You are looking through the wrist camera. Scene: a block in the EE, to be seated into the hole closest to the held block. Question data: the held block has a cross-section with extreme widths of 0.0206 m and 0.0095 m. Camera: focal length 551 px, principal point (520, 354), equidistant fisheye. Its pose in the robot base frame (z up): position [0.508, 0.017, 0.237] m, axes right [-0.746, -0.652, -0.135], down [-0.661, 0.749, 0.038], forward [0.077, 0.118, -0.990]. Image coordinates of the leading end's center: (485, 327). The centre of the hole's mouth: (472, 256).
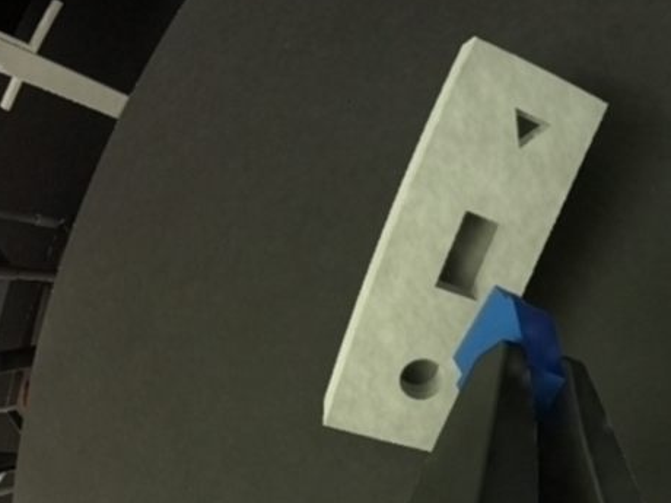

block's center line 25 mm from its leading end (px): (532, 392)
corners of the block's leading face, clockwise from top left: (494, 284), (520, 296), (477, 366), (452, 357)
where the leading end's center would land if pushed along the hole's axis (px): (438, 256)
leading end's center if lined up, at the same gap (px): (536, 327)
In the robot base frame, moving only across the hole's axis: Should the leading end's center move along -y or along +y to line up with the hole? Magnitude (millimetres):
-y, 6.6 mm
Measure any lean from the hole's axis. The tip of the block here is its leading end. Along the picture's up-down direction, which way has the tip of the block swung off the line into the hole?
Upward
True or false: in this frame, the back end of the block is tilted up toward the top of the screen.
False
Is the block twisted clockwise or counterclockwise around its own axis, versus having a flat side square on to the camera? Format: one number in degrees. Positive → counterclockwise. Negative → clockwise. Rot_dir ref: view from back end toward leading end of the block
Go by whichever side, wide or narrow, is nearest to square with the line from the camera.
28
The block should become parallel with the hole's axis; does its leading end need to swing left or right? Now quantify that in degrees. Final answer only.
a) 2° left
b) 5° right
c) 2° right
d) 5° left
b
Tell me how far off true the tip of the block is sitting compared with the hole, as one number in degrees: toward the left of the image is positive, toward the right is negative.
5°
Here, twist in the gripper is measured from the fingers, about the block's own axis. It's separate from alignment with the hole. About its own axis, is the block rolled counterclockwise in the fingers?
no
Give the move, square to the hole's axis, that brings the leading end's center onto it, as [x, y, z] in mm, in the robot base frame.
[-7.4, -6.6, -4.8]
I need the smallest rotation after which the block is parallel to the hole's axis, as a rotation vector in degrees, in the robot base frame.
[1, 8, 1]
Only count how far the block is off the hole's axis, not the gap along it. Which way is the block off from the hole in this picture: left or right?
left
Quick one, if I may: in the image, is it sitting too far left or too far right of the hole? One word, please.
left
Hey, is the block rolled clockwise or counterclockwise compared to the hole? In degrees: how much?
clockwise, 6°
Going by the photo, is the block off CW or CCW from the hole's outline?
It's off 6° CW.
